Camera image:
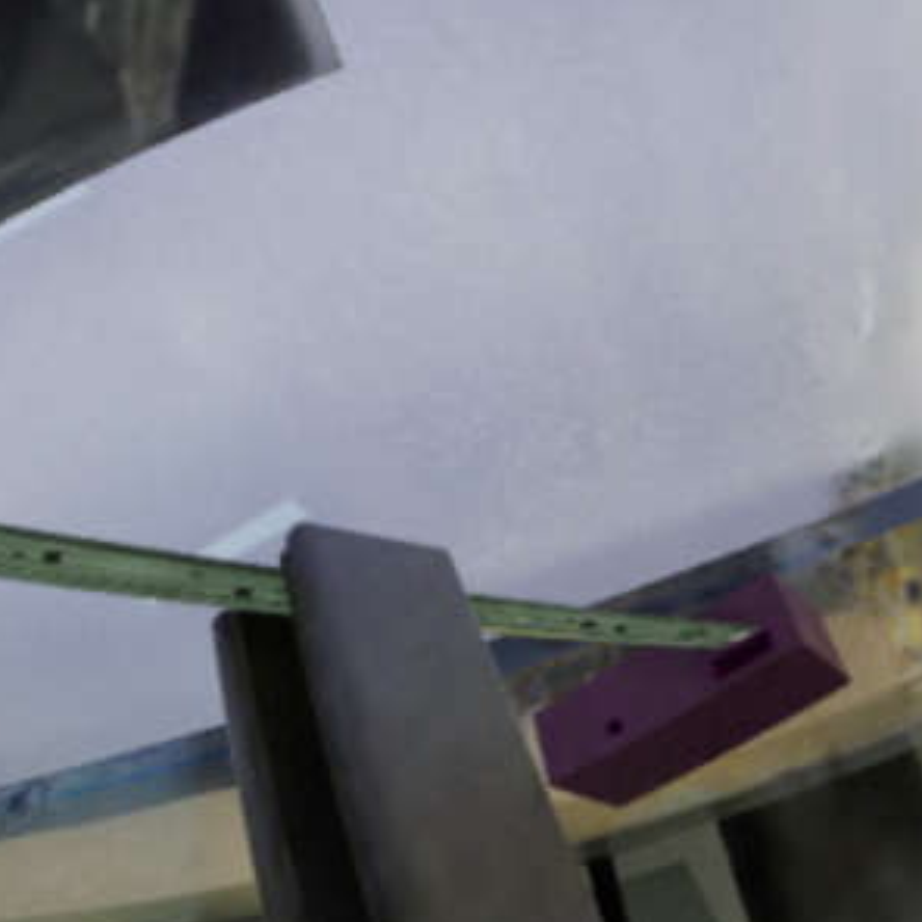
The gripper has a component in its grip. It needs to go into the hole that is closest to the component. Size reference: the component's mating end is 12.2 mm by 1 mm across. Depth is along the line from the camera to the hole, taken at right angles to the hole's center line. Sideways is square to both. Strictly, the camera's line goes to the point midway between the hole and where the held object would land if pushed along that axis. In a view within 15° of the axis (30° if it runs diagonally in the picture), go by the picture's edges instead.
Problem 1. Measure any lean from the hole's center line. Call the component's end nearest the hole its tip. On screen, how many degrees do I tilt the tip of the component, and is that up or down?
14.2°, down

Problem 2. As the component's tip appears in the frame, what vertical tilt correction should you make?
Tip tilted down

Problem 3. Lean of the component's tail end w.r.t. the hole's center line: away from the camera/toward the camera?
Toward

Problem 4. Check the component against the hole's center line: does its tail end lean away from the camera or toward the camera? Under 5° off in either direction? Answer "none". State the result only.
Toward

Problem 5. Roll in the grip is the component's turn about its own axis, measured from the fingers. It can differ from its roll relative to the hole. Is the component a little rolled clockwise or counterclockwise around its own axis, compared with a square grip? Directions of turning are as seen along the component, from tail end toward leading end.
Clockwise

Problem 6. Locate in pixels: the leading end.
(739, 637)

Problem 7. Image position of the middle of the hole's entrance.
(741, 655)

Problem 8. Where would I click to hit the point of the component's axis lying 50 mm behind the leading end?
(620, 628)

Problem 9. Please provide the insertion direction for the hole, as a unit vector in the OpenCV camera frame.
[0.66, 0.44, 0.61]

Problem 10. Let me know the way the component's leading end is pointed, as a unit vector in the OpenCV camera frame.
[0.71, 0.17, 0.68]

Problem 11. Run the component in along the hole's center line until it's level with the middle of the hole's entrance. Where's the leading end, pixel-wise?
(744, 640)

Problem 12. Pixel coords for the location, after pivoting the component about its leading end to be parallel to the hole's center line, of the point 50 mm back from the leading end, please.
(630, 558)

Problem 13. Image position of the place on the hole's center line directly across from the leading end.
(736, 652)
